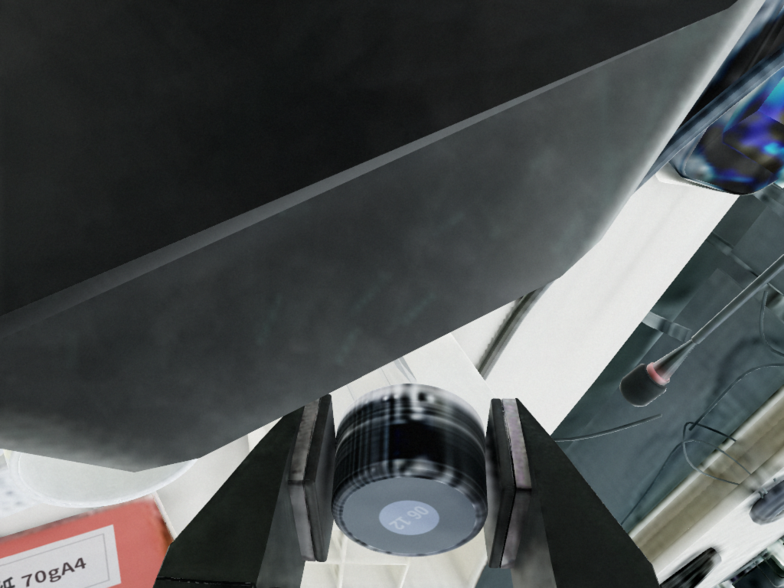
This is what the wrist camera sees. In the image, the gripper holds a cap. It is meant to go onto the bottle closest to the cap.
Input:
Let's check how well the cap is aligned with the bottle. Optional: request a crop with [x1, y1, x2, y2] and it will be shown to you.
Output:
[220, 230, 570, 580]
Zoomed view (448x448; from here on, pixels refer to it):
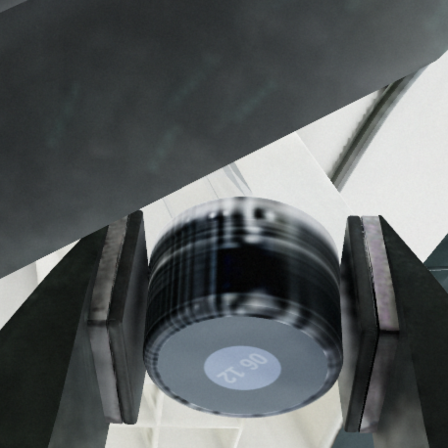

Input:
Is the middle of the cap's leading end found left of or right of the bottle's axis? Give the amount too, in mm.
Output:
Right, 5.4 mm

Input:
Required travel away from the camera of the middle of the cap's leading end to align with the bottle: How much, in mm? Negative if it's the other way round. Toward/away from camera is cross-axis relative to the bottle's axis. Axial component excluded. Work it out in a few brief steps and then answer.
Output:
Leading end at [243, 261], bottle at [187, 219]
Gap along the axis ≈ 14.2 mm
Pushed straight on, it lands at [210, 198]
Its miss has a component of 8.6 px towards the camera
Scale that way ≈ 2.95 px/mm
Offset = 8.6 / 2.95 = 2.9 mm
So: 2.9

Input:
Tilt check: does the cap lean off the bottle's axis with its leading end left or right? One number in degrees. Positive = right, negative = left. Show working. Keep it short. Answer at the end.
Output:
Leading end at [243, 261]
20 mm back along its center line: [241, 366]
If it were straight, that would be at [299, 365]
The difference has a component of 51.7 px left
At about 6.67 px/mm, that's 51.7 / 6.67 = 7.8 mm
Its tail end leans asin(7.8 / 20) = 23° that way, so its leading end points right
So: 23

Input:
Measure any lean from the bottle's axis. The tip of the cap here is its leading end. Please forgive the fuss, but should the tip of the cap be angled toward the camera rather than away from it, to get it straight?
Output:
Yes

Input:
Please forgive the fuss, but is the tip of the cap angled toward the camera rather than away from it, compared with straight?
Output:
No
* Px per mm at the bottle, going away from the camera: 2.9
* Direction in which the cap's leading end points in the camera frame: [0.04, -0.61, 0.80]
